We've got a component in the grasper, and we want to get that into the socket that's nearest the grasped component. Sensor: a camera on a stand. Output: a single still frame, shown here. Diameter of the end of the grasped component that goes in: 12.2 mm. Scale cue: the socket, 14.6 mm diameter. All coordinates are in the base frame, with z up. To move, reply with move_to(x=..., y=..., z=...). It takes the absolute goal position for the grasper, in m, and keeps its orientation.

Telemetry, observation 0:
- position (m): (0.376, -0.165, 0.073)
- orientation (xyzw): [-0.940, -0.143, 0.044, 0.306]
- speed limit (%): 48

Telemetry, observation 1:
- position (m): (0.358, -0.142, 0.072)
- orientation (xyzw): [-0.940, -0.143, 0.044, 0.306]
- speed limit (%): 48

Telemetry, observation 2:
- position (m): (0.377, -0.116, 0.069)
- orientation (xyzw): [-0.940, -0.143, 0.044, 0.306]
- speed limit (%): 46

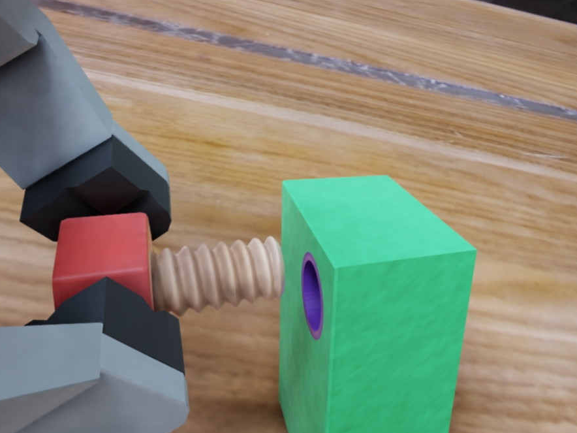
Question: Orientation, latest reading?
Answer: [-0.940, -0.143, 0.044, 0.306]
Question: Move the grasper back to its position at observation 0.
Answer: move_to(x=0.376, y=-0.165, z=0.073)
